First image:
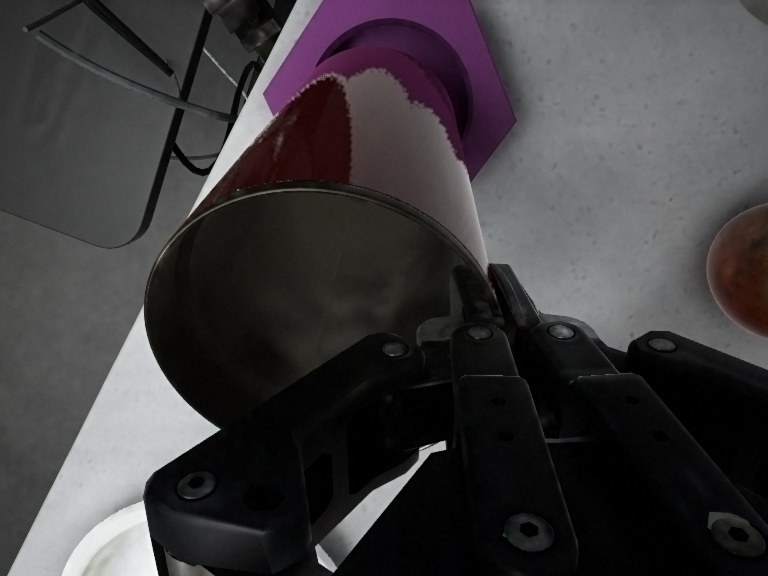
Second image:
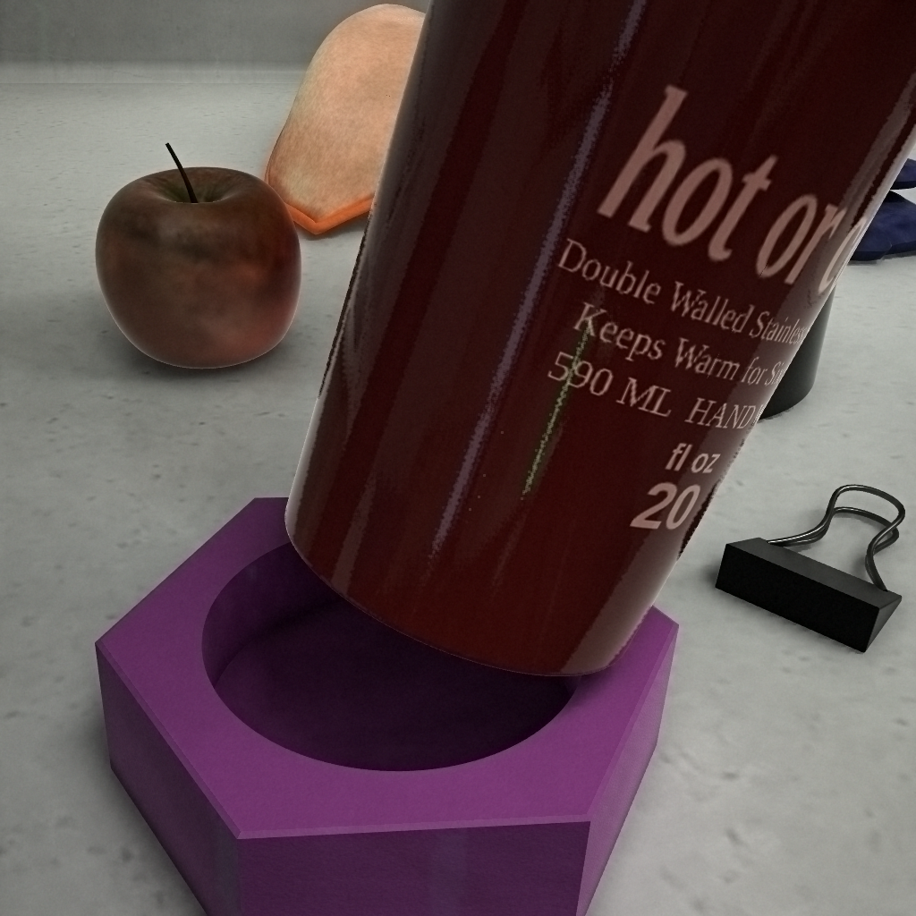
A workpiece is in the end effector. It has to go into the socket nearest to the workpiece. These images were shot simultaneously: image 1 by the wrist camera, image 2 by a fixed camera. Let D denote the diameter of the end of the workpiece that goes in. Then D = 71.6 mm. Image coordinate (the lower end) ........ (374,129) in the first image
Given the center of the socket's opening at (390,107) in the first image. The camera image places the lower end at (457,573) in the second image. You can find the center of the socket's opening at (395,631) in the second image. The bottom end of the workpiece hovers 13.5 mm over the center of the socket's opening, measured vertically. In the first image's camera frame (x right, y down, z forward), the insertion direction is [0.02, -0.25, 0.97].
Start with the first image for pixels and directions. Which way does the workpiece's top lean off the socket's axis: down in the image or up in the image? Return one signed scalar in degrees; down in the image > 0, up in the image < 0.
21

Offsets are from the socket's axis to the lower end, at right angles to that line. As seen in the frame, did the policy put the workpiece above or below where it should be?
Below

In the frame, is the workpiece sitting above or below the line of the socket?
Below

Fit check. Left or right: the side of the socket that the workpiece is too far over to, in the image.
Left

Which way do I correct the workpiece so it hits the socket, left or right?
right

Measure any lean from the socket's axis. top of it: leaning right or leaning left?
left

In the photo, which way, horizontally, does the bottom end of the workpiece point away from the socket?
Right
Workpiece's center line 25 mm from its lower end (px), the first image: (368,153)
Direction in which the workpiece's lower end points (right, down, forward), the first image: [0.08, -0.58, 0.81]
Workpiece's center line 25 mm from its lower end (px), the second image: (506,456)
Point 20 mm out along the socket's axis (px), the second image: (398,546)
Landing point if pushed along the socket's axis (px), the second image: (453,629)
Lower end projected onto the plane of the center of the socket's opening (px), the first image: (375,128)
